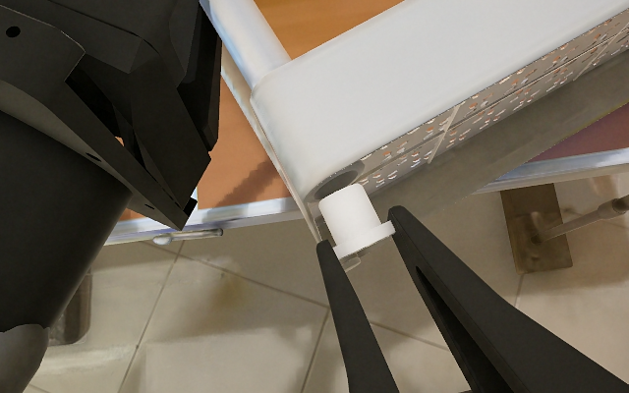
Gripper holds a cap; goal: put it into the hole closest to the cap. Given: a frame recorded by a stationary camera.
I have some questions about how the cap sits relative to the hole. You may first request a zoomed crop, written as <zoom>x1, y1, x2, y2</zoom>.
<zoom>260, 150, 390, 280</zoom>
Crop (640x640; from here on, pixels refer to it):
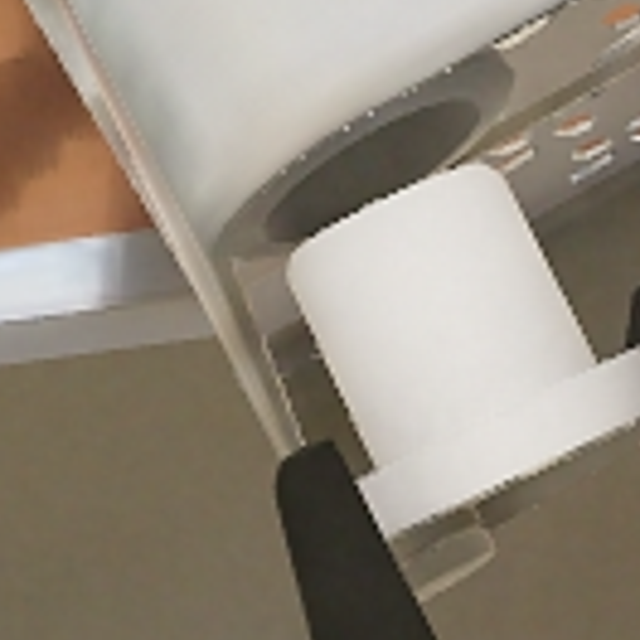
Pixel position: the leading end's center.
[387, 212]
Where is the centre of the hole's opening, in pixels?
[372, 171]
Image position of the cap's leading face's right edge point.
[494, 159]
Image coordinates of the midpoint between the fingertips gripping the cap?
[480, 390]
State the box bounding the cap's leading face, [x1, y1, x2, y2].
[279, 158, 494, 265]
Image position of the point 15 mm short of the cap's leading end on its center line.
[508, 462]
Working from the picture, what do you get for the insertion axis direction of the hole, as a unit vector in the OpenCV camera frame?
[-0.49, -0.83, 0.26]
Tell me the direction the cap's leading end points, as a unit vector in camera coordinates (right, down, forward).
[-0.43, -0.89, 0.14]
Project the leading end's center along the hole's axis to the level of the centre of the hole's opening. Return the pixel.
[363, 173]
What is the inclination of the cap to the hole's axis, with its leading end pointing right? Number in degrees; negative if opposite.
+5
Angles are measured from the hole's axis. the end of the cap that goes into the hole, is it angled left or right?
right
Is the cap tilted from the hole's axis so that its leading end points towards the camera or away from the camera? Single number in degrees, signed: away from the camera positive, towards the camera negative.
-7
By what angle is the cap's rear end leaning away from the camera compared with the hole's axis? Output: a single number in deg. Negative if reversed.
+7
